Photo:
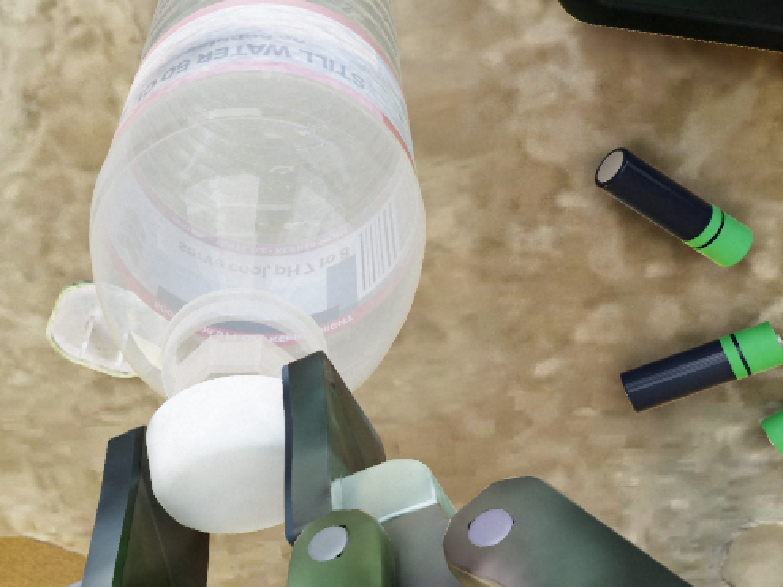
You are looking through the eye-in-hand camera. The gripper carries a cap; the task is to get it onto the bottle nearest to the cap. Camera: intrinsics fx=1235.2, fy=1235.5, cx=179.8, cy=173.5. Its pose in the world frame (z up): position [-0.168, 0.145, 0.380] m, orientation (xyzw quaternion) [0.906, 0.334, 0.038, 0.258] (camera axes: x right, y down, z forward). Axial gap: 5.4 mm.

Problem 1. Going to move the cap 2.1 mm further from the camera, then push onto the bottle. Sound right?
Not yet. Tilt the cap's back end 13° to the left and 13° nearer to the camera, pivoting on its leading end. Then make that move, and push it straight on.

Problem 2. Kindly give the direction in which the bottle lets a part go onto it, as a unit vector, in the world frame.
[0.00, 0.00, -1.00]

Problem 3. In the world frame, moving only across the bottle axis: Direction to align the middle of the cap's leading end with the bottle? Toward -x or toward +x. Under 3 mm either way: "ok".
ok

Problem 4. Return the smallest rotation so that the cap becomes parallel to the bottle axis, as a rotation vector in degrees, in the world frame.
[-3, -18, 0]

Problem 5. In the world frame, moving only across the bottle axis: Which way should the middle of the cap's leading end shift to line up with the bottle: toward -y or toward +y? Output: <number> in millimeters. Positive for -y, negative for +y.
1.4

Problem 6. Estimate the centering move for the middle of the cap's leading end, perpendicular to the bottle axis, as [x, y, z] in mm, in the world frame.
[1.7, -1.4, 0.0]
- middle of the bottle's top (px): (238, 416)
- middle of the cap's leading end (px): (233, 428)
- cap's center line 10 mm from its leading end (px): (242, 485)
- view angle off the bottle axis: 41°
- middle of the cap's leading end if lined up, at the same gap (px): (235, 439)
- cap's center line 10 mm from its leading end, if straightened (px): (228, 474)
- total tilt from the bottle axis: 18°
